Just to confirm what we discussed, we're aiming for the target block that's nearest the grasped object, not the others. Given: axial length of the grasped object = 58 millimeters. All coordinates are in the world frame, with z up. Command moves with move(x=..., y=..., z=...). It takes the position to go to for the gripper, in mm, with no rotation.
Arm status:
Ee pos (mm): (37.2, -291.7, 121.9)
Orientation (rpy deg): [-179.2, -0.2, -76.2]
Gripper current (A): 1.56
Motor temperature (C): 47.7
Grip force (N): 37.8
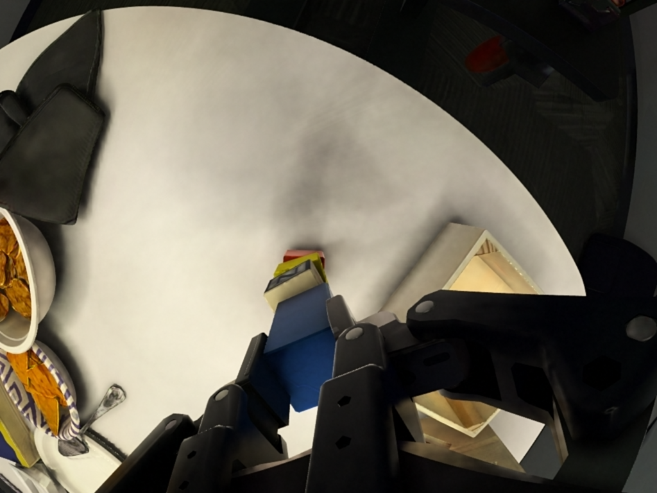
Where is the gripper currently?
(37.2, -291.7, 121.9)
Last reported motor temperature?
47.7 C
